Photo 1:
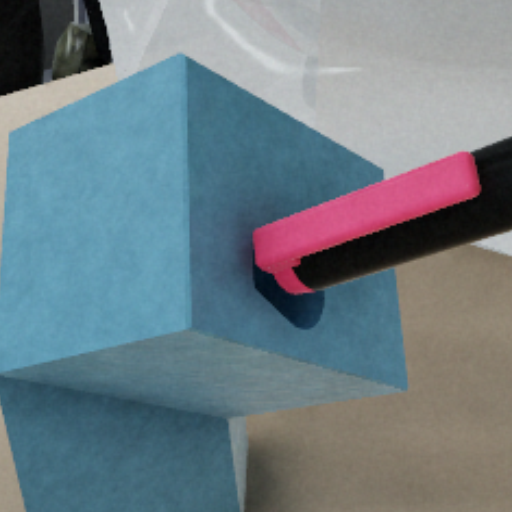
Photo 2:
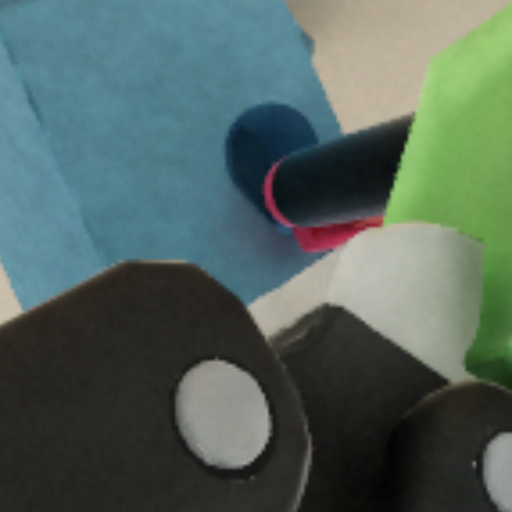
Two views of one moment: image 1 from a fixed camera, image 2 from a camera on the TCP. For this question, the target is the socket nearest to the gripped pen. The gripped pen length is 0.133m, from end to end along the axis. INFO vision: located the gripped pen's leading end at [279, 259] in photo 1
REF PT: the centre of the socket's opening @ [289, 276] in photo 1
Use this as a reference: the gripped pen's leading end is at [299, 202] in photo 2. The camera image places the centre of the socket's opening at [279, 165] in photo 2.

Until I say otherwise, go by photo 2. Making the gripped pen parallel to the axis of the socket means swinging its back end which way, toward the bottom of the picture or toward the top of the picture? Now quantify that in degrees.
1 degree up
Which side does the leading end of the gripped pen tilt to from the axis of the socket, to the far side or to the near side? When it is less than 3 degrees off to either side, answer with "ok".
Far side
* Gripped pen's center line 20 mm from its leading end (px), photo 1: [400, 217]
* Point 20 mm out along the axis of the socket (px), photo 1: [408, 245]
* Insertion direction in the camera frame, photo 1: [-0.75, 0.28, 0.60]
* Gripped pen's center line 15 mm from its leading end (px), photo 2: [349, 190]
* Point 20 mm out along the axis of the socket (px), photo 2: [352, 141]
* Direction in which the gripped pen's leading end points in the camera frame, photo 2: [-0.53, 0.22, 0.82]
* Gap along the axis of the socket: 2.3 mm
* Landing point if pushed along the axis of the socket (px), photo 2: [291, 204]
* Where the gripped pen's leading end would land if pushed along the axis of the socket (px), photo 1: [266, 262]
